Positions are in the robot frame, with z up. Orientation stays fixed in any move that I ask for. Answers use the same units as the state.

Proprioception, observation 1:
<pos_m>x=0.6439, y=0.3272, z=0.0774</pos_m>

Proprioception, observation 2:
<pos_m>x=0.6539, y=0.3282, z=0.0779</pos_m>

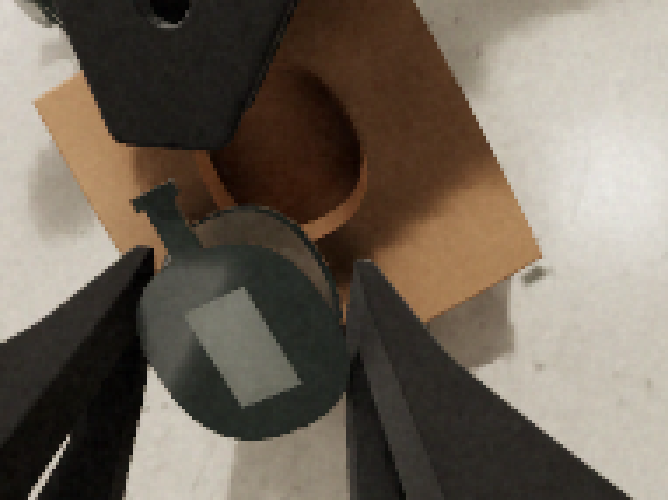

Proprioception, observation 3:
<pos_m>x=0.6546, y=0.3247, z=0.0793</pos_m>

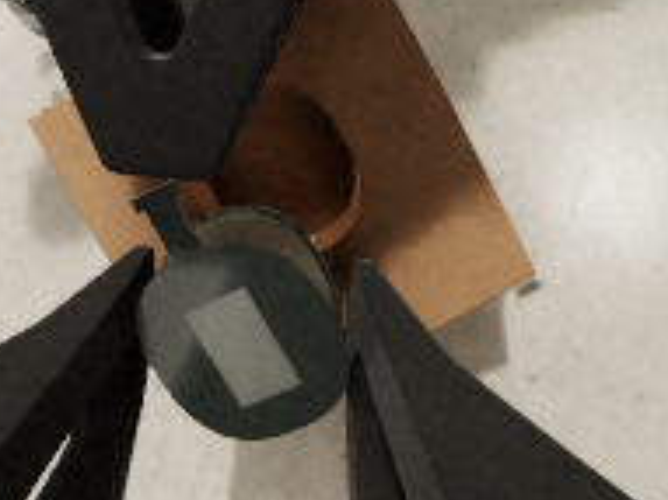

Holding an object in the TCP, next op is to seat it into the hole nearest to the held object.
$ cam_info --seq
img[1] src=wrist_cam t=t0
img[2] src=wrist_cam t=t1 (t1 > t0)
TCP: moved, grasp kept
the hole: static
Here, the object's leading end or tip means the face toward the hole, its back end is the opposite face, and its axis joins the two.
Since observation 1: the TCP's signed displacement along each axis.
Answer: x=0.0107, y=-0.0025, z=0.0019
